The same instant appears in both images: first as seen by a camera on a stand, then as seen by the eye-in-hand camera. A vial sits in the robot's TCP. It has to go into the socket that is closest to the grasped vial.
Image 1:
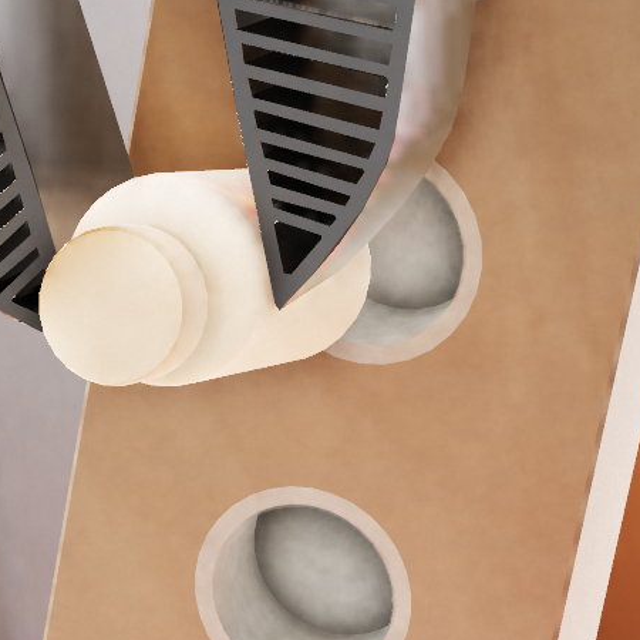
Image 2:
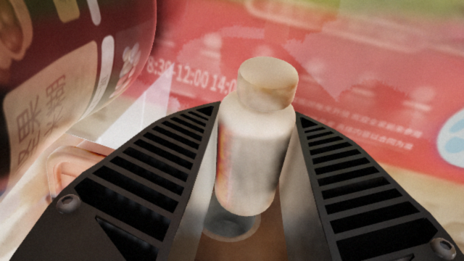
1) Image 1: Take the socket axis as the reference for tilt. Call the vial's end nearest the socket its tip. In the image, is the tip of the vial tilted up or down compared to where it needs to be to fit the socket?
down
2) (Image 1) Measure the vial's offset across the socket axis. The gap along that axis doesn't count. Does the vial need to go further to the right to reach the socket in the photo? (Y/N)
Y
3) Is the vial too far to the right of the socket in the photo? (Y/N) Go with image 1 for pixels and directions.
N
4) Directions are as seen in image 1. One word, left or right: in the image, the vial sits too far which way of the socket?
left
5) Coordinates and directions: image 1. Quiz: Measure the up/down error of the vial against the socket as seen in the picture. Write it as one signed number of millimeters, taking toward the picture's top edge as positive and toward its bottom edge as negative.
+1.8 mm
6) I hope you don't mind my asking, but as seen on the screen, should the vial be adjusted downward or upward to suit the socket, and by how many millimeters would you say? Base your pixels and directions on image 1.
Downward, 1.8 mm
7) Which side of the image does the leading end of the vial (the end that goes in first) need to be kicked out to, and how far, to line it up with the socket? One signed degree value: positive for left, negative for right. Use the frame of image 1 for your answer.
2°
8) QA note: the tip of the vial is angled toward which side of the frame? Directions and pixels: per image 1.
Right
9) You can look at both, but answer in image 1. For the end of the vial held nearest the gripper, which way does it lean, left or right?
left
